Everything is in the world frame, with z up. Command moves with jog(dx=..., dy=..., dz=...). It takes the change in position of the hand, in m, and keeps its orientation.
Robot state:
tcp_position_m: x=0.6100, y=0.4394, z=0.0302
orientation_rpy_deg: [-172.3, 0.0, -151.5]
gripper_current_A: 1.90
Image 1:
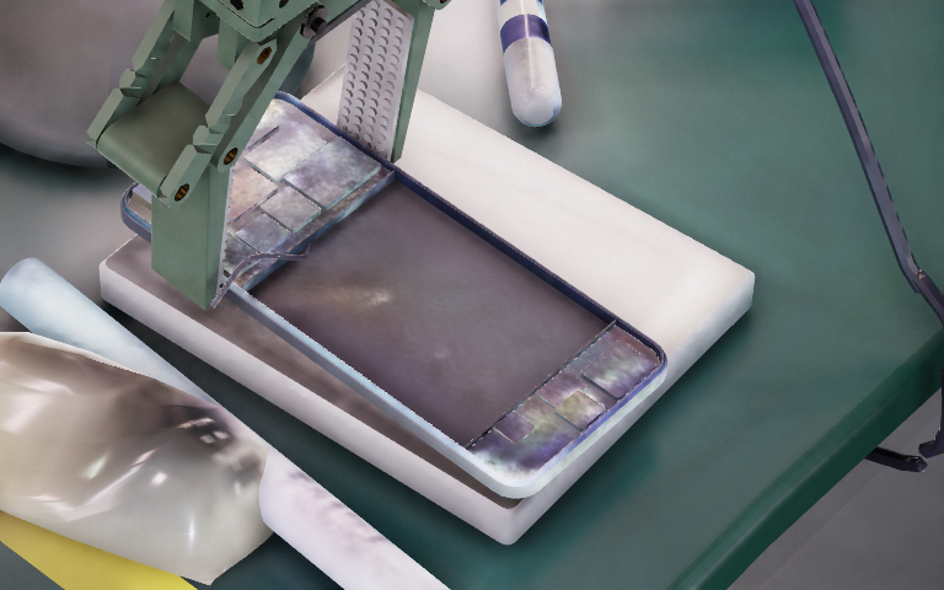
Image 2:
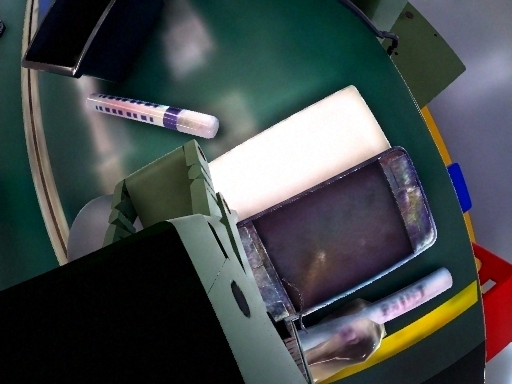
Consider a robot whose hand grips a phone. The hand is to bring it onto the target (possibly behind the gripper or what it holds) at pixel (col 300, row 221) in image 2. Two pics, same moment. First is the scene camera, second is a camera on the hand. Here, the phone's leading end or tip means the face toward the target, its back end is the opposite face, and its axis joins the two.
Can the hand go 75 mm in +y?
jog(dx=0.0000, dy=0.0750, dz=0.0000)
